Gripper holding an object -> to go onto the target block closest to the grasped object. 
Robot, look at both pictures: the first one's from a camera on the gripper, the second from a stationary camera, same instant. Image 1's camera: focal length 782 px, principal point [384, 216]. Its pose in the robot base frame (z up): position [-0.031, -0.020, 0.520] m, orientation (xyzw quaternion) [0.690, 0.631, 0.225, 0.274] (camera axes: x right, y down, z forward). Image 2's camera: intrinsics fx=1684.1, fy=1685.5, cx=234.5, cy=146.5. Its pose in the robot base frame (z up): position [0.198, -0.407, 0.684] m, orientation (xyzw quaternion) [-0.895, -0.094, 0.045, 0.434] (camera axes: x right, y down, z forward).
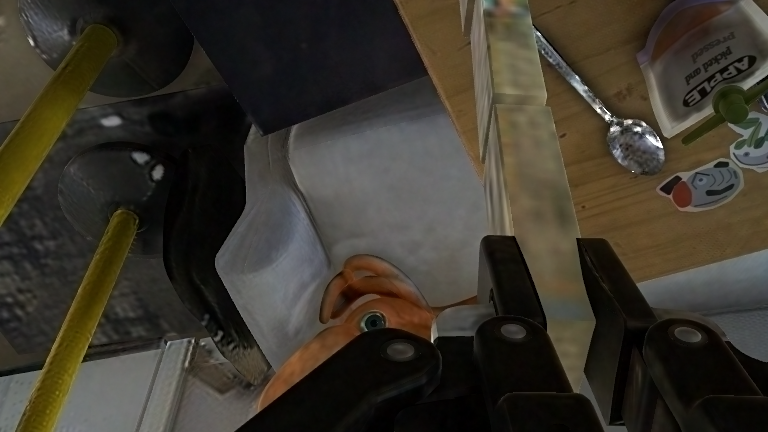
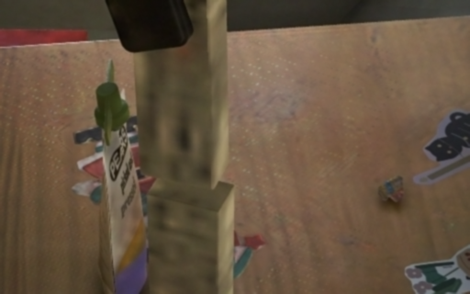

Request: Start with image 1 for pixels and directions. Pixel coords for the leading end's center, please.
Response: [515, 143]
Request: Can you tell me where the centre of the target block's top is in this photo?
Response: [512, 131]
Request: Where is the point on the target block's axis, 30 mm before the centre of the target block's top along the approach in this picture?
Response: [523, 200]
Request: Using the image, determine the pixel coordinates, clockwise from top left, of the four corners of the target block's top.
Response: [492, 91], [548, 95], [532, 168], [480, 165]
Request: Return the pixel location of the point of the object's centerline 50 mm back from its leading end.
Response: [535, 272]
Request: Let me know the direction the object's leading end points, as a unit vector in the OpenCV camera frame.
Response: [0.04, -0.64, 0.76]
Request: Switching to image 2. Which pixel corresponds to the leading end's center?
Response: [185, 168]
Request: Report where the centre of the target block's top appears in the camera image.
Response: [190, 188]
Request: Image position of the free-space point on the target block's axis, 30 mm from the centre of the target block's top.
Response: [189, 114]
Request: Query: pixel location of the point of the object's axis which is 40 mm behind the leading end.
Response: [179, 65]
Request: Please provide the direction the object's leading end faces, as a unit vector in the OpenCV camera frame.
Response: [0.02, 0.79, 0.61]
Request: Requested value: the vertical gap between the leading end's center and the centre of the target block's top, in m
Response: 0.0080 m
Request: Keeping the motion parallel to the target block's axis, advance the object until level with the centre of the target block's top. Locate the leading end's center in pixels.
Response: [185, 188]
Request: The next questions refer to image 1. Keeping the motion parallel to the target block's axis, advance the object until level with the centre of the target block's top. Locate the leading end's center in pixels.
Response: [512, 126]
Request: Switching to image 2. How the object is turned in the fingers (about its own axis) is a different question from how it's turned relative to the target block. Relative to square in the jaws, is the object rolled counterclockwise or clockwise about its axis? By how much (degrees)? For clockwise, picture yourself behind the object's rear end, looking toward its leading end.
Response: 0°
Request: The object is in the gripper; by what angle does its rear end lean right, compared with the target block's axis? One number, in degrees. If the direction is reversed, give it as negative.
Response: -1
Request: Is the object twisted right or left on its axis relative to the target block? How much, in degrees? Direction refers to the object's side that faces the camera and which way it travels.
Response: Right, 1°
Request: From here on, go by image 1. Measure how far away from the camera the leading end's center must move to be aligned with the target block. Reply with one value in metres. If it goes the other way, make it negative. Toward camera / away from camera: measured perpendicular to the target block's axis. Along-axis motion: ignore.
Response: +0.0017
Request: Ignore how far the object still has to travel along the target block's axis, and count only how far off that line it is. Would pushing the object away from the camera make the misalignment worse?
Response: No
